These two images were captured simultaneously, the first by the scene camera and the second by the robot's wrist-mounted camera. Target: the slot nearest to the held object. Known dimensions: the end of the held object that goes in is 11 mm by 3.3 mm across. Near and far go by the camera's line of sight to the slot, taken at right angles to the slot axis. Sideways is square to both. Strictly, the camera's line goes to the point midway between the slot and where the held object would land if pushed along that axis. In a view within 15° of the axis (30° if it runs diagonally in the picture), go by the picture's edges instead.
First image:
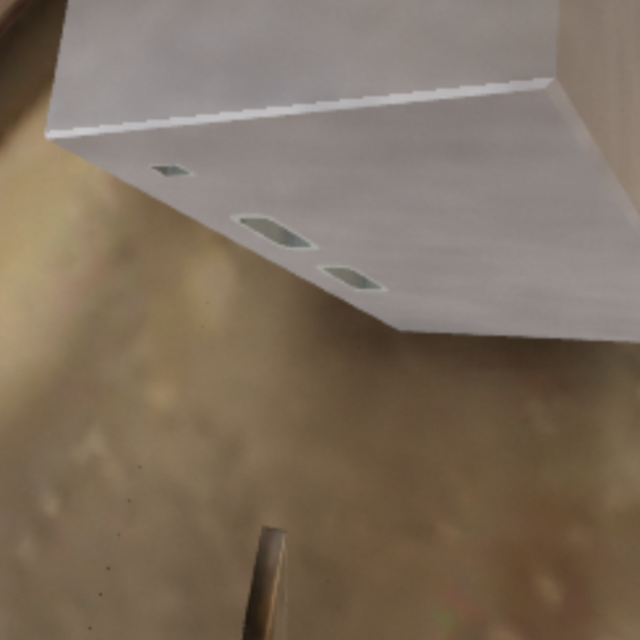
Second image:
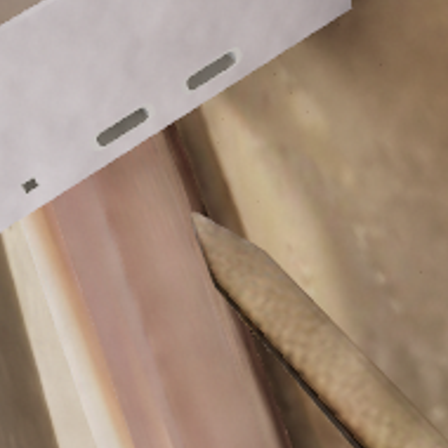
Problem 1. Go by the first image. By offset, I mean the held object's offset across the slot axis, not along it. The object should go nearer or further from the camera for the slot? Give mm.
Further, 2.9 mm.

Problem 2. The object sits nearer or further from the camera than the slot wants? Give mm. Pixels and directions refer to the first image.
Nearer, 2.9 mm.

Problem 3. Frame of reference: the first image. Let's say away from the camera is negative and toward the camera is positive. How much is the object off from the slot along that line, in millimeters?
+2.9 mm

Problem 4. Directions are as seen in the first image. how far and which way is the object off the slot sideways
3.0 mm right

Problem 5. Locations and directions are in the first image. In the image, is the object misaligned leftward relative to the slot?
No

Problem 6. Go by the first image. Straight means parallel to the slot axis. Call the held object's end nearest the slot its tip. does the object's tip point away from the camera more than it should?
no

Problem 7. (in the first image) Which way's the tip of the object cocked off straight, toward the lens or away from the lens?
Toward

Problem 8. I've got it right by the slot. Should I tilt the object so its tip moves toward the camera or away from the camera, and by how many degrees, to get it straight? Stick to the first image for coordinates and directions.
Tip away from the camera, 4°
